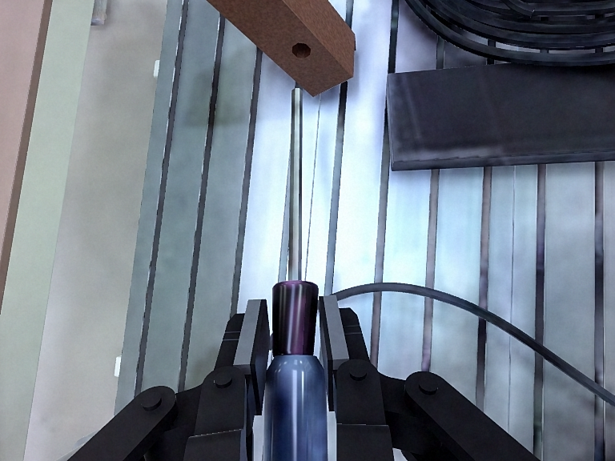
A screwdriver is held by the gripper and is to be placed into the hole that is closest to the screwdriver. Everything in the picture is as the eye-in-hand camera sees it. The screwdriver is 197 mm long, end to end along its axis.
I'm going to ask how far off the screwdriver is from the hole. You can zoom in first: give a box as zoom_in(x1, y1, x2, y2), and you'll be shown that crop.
zoom_in(220, 10, 370, 160)
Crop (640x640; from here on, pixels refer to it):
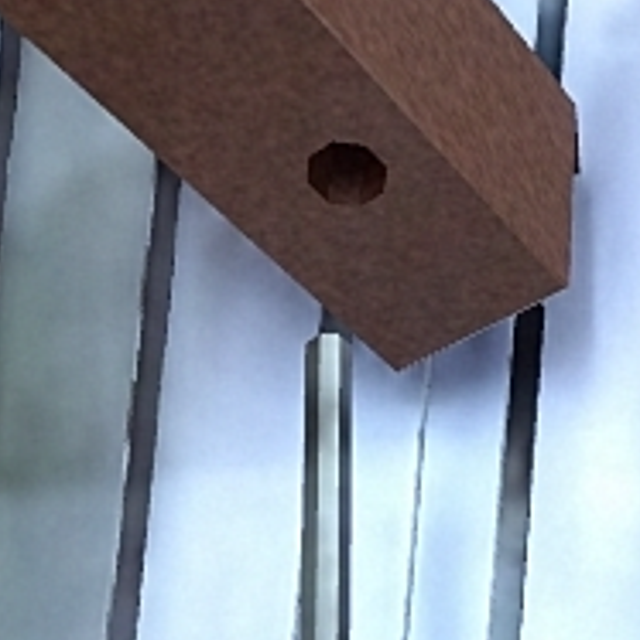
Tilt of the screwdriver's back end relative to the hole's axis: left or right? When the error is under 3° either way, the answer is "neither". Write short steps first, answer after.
Leading end at (328, 351)
30 mm back along its center line: (326, 558)
If it were straight, that would be at (306, 562)
The difference has a component of 19.2 px right
At about 8.83 px/mm, that's 19.2 / 8.83 = 2.2 mm
Its back end leans asin(2.2 / 30) = 4° that way, so its leading end points left
So: Right
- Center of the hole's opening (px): (346, 175)
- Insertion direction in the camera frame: [0.07, -0.94, 0.35]
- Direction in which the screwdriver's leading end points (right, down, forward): [0.00, -0.93, 0.37]
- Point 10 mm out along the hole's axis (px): (340, 236)
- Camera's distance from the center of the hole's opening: 22.3 cm
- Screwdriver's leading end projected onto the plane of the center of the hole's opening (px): (346, 172)
